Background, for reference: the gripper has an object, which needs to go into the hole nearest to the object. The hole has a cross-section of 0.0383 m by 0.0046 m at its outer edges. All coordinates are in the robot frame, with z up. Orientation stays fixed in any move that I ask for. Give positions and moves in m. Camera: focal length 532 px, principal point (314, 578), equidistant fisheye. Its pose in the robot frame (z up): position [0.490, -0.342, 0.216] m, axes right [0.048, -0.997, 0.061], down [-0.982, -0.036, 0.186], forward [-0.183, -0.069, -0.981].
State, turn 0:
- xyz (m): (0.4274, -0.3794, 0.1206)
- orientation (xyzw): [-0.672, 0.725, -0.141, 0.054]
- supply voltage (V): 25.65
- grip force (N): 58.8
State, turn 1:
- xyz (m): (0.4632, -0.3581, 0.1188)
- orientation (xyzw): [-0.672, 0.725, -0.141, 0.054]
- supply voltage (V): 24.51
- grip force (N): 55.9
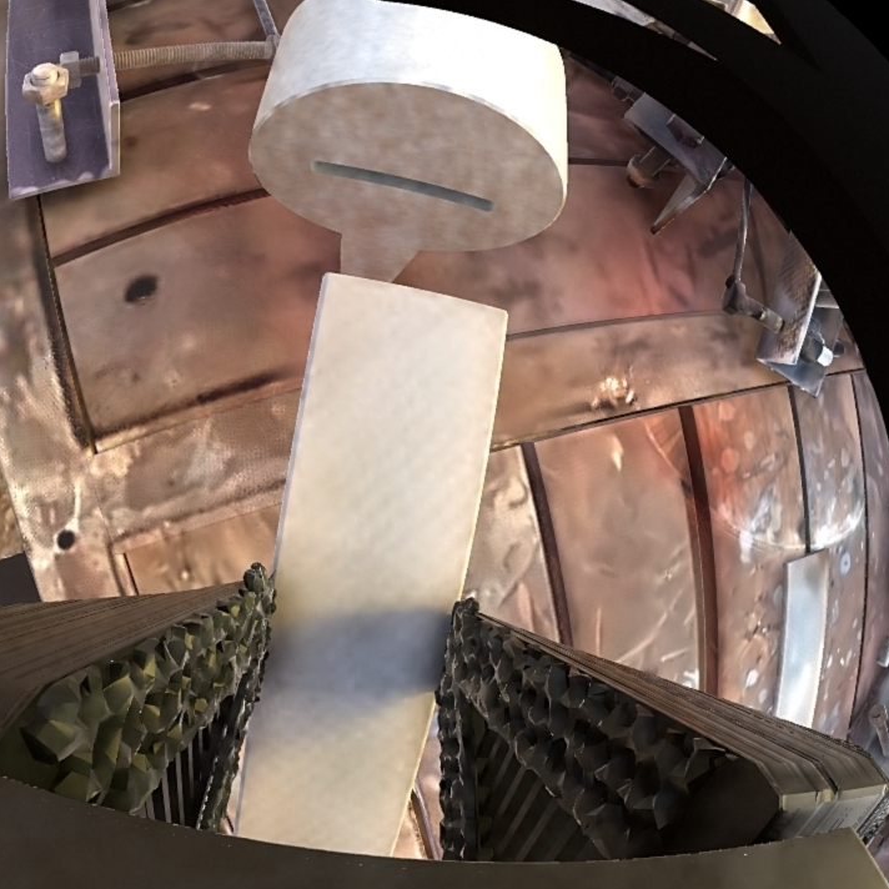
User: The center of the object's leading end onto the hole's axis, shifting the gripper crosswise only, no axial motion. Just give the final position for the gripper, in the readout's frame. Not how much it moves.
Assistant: (0.4639, -0.3524, 0.1207)

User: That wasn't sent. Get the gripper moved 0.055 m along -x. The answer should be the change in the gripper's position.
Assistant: (-0.0550, 0.0000, 0.0000)

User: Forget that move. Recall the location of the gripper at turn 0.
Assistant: (0.4274, -0.3794, 0.1206)

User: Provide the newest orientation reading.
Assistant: [-0.672, 0.725, -0.141, 0.054]

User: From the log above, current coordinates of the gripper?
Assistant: (0.4632, -0.3581, 0.1188)
